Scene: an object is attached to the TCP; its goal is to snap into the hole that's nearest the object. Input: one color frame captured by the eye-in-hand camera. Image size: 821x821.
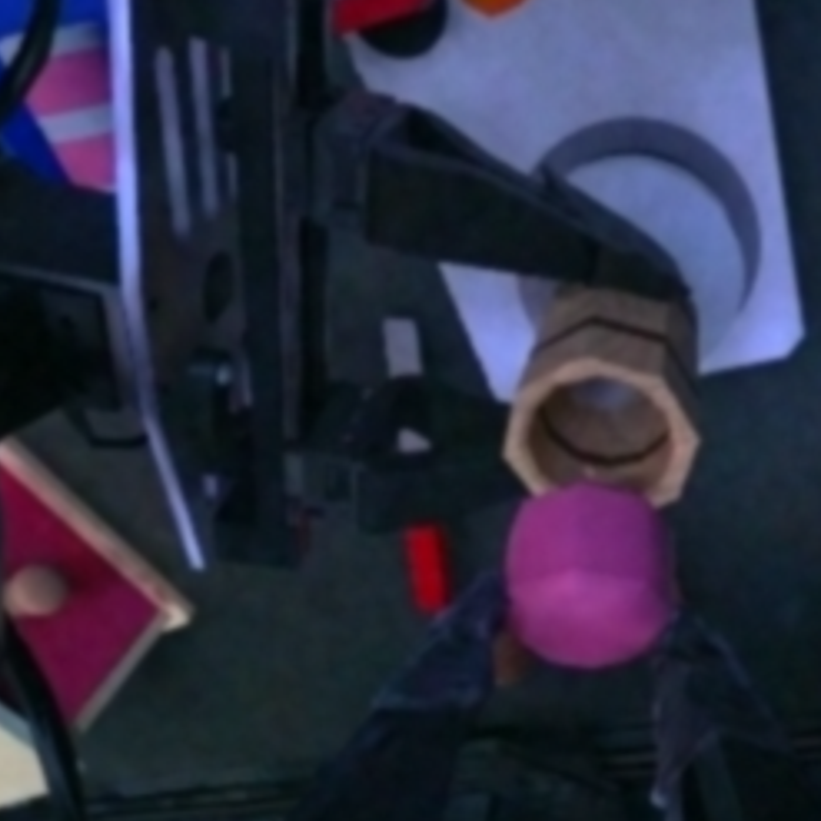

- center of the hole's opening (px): [600, 447]
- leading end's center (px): [592, 514]
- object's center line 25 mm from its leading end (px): [584, 641]
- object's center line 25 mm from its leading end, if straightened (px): [574, 615]
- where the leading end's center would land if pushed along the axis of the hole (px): [611, 411]

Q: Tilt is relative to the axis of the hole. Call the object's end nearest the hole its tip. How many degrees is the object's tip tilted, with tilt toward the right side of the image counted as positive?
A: -5°

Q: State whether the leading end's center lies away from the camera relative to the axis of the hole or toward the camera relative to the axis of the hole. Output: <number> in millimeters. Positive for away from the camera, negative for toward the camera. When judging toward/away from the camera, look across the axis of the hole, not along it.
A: -10

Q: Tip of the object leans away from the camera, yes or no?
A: No

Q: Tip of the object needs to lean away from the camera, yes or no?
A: Yes
